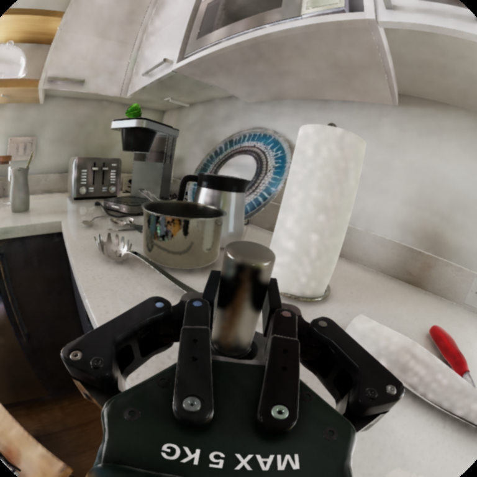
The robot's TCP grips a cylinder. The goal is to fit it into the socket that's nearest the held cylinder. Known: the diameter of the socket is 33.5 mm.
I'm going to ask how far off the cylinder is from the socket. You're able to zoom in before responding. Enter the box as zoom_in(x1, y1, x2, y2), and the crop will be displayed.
zoom_in(150, 250, 320, 420)
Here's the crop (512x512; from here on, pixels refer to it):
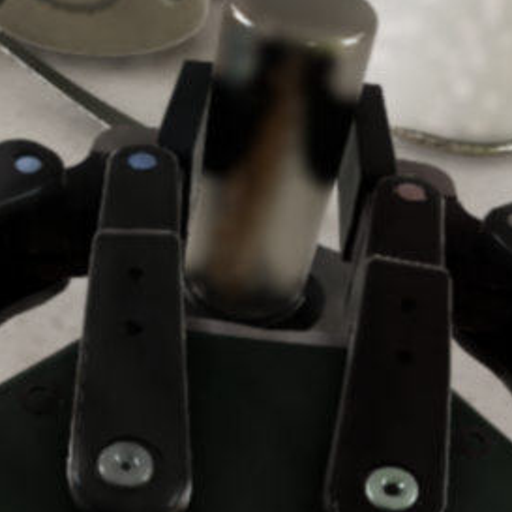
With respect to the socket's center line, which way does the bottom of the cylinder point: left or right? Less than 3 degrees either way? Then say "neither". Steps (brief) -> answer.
Bottom at (243, 279)
50 mm back along its center line: (276, 129)
If it were straight, that would be at (274, 119)
The difference has a component of 3.5 px right
At about 4.53 px/mm, that's 3.5 / 4.53 = 0.8 mm
Its top leans asin(0.8 / 50) = 1° that way, so its bottom points left
Final answer: neither
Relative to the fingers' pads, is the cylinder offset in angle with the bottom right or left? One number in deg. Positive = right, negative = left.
-3
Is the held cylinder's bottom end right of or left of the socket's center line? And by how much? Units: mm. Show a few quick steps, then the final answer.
Bottom at (243, 279), socket at (263, 292)
Gap along the axis ≈ 3.5 mm
Pushed straight in, it lands at (241, 288)
Its miss has a component of 22.0 px left
Scale that way ≈ 3.81 px/mm
Offset = 22.0 / 3.81 = 5.8 mm
Final answer: 5.8 mm left
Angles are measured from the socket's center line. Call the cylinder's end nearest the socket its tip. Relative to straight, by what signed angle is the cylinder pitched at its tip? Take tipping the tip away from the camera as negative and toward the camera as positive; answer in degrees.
-5°
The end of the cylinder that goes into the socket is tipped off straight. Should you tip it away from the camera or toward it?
toward
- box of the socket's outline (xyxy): [199, 251, 325, 339]
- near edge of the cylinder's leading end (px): (232, 326)
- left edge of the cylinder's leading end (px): (182, 265)
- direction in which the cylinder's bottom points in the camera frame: [-0.16, 0.92, 0.36]
